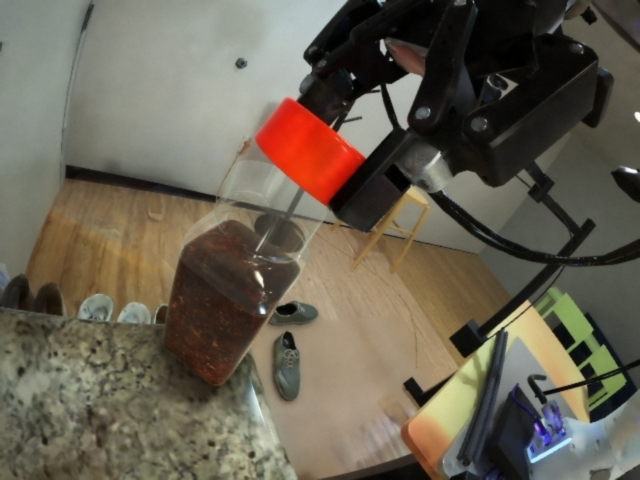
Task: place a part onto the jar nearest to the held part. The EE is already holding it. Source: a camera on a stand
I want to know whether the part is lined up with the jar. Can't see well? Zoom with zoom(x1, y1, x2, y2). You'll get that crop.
zoom(160, 20, 420, 280)
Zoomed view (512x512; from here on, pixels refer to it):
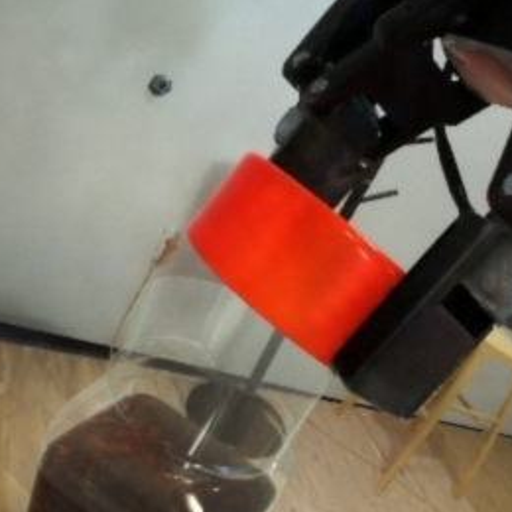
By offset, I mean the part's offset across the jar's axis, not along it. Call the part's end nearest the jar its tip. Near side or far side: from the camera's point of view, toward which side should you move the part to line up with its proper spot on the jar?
Far side
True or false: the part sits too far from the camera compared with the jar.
False
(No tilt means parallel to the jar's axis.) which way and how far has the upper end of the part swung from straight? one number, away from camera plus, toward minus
+10°
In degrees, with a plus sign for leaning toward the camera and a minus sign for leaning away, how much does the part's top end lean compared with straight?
-10°
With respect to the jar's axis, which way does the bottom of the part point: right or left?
Left
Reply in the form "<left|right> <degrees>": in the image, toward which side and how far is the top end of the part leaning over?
right 10
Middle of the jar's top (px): (238, 332)
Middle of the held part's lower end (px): (289, 306)
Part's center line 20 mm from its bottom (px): (347, 236)
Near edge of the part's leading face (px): (282, 337)
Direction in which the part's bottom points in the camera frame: [-0.63, 0.71, 0.31]
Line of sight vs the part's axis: 80°
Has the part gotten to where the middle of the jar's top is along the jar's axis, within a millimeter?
No
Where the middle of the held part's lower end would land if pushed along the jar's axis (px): (260, 356)
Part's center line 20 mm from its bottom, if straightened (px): (334, 228)
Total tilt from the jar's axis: 14°
